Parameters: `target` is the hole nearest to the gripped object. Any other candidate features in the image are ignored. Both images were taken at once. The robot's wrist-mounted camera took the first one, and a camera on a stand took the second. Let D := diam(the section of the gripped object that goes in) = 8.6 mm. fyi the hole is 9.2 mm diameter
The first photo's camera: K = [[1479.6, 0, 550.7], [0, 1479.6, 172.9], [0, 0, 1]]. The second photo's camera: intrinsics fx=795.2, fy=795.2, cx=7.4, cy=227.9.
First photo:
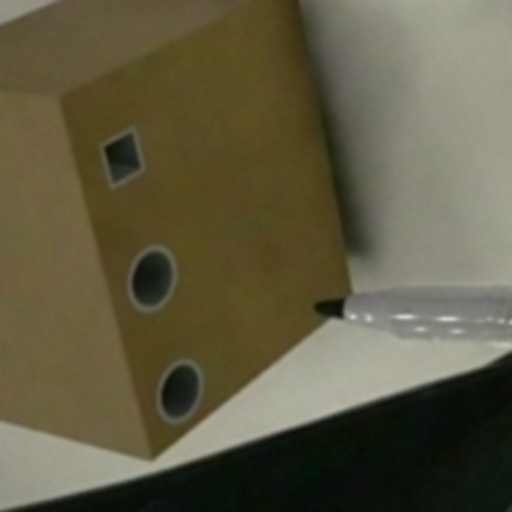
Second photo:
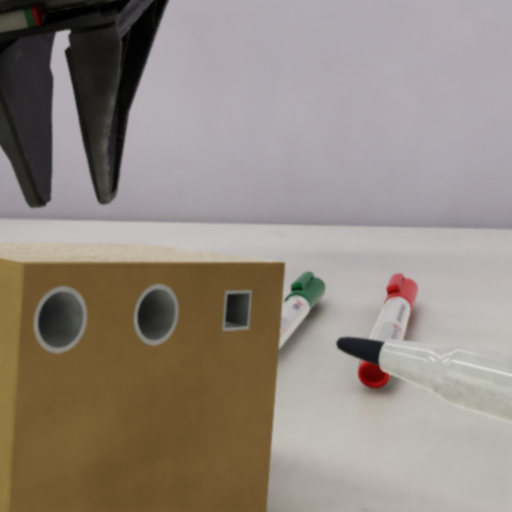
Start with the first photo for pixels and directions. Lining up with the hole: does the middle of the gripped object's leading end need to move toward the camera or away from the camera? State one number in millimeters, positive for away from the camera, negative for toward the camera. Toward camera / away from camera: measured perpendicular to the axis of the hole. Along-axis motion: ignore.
2.2
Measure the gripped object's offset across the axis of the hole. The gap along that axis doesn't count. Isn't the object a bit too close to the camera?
Yes
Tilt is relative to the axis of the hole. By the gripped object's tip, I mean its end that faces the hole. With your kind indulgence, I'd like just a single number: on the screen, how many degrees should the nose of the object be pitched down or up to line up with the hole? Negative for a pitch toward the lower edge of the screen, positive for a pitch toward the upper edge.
+7.1°
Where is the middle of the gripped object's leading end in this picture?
[314, 308]
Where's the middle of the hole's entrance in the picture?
[152, 278]
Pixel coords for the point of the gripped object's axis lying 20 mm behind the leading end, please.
[426, 311]
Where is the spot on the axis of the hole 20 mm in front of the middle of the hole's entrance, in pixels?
[247, 296]
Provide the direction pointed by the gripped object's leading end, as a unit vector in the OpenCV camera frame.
[-0.88, 0.02, 0.47]
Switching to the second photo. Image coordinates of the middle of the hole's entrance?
[156, 314]
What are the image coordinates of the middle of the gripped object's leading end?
[337, 342]
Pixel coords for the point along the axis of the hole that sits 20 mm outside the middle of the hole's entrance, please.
[246, 335]
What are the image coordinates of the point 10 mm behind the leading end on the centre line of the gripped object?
[408, 360]
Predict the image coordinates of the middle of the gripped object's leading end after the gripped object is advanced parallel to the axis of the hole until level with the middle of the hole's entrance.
[163, 305]
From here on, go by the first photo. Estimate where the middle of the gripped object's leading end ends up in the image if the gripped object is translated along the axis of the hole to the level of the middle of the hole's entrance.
[143, 275]
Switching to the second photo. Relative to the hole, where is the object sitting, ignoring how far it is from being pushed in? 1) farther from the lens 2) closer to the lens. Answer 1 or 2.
1
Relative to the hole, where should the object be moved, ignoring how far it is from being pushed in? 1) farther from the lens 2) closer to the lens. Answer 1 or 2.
2
